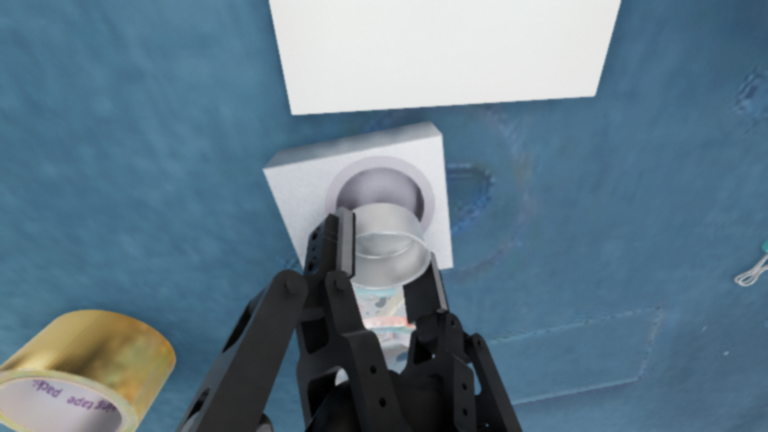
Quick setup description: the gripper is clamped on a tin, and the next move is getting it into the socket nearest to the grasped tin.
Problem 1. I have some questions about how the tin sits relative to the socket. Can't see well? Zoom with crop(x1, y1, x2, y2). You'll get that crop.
crop(310, 120, 490, 300)
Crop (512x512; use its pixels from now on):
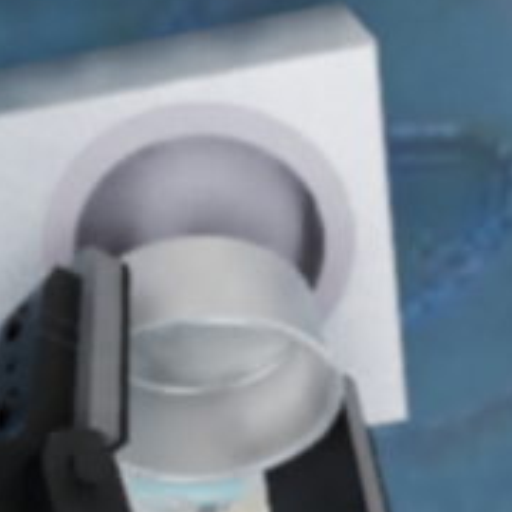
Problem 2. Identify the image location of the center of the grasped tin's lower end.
(194, 319)
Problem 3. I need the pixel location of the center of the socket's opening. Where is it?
(200, 253)
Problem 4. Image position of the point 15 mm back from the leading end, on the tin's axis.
(200, 381)
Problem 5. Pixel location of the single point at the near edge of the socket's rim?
(191, 134)
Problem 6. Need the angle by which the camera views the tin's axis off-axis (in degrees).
50 degrees
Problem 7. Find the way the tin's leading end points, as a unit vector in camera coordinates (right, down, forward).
[-0.08, -0.72, 0.69]
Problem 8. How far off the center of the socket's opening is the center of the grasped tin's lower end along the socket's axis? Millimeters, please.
7.2 mm
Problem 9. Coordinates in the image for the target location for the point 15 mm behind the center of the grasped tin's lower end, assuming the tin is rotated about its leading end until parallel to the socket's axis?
(197, 363)
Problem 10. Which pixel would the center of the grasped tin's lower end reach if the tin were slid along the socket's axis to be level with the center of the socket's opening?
(193, 300)
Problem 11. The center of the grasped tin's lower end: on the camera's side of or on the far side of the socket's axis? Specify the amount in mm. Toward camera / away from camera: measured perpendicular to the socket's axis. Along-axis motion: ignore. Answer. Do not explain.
Far side, 10.5 mm
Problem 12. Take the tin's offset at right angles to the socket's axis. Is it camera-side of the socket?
No.
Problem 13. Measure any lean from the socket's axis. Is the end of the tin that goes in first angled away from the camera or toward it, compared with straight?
toward
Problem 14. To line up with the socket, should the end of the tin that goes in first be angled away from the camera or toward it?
away
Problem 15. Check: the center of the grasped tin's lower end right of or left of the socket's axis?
Left
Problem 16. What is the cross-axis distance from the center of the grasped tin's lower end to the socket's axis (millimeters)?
10.7 mm
